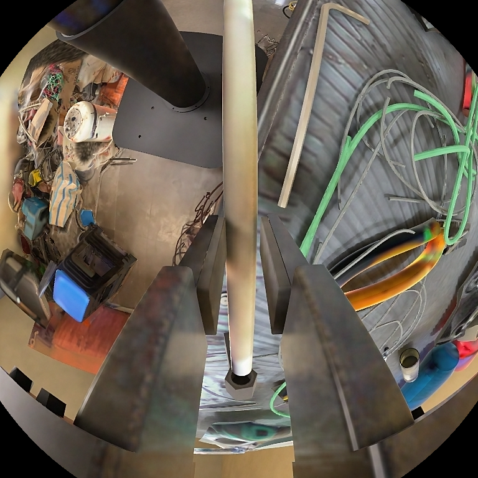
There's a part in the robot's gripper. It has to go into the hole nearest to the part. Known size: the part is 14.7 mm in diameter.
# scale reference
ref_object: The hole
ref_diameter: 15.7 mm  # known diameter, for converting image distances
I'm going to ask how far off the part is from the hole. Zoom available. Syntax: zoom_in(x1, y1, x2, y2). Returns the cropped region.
zoom_in(200, 300, 300, 400)
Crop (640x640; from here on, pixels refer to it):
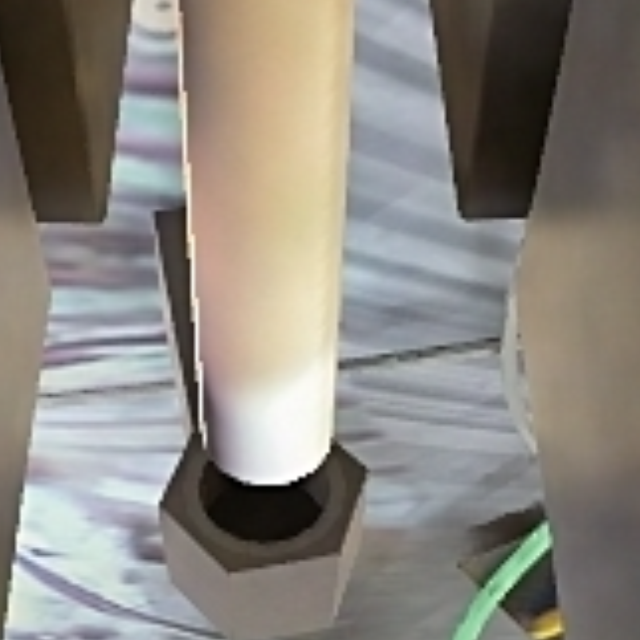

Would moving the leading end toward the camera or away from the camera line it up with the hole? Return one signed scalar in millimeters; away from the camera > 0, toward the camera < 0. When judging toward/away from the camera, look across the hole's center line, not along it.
-2

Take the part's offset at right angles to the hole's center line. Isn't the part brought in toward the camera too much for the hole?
No

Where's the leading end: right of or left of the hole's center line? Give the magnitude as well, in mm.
0 mm

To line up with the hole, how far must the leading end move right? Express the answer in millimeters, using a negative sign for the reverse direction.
0

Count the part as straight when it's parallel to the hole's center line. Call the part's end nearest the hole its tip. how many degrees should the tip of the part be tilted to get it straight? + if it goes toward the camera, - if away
-4°
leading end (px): (267, 436)
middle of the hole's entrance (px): (264, 487)
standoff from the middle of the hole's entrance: 11 mm
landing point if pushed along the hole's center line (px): (267, 477)
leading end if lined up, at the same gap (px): (263, 447)
